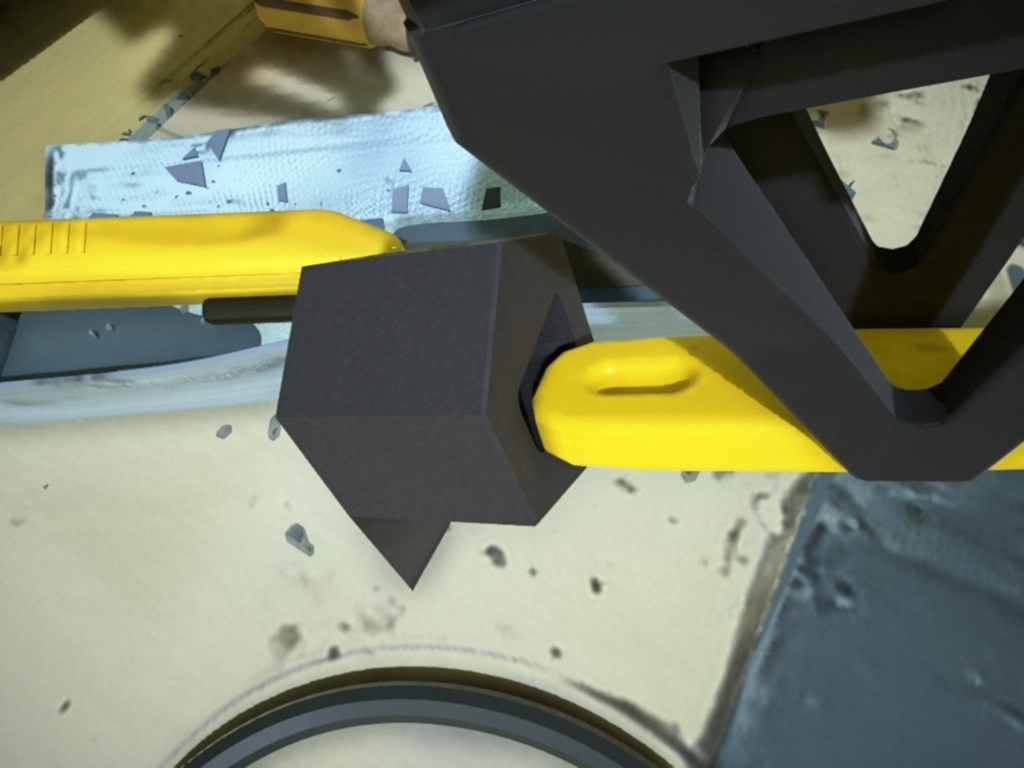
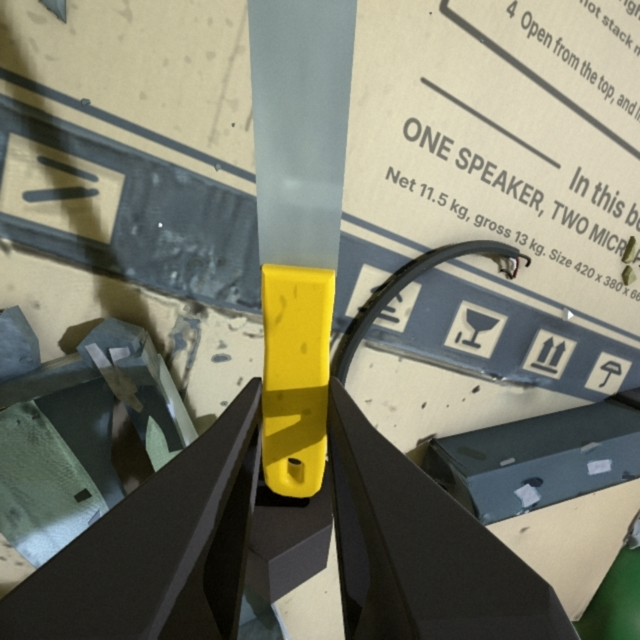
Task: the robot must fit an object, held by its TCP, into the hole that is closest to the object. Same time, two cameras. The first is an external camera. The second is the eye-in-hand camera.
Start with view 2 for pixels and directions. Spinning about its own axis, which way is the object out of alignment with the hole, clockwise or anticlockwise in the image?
It's out clockwise.
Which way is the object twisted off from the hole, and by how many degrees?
Clockwise, 5°
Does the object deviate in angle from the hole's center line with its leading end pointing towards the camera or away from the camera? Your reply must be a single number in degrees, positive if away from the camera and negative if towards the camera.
0
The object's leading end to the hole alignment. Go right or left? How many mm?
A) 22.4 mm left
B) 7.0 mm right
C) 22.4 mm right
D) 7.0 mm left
D
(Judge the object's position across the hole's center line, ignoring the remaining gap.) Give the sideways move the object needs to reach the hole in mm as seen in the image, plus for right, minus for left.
-7.0 mm
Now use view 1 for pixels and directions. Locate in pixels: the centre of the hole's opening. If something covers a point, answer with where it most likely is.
(550, 370)
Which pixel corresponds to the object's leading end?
(543, 401)
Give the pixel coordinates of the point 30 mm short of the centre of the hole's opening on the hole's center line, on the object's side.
(726, 364)
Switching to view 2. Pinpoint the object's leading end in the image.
(293, 487)
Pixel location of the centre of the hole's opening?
(277, 488)
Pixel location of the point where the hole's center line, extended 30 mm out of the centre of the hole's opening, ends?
(276, 442)
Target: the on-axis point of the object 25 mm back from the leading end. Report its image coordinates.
(294, 449)
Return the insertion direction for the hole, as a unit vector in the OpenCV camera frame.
[-0.06, 0.85, 0.53]
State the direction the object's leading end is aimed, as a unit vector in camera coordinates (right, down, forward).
[-0.06, 0.85, 0.52]
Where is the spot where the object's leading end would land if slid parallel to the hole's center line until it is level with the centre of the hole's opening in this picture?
(293, 487)
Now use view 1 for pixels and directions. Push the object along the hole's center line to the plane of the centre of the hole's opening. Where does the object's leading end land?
(541, 401)
